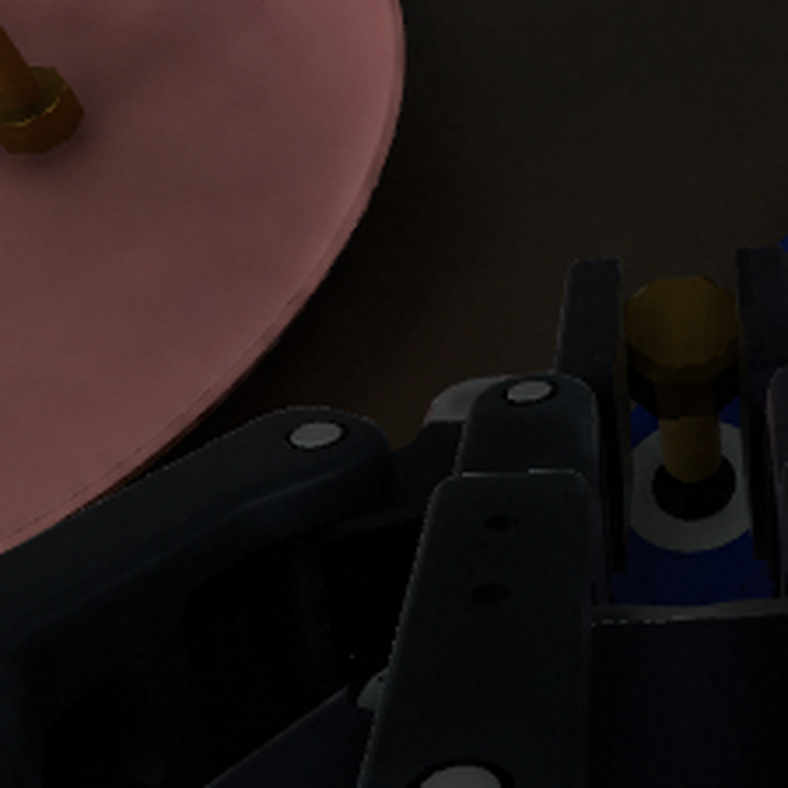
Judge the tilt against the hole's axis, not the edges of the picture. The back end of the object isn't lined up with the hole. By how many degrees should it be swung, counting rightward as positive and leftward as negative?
-5°
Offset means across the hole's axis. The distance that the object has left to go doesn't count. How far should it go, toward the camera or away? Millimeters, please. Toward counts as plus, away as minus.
+1.7 mm
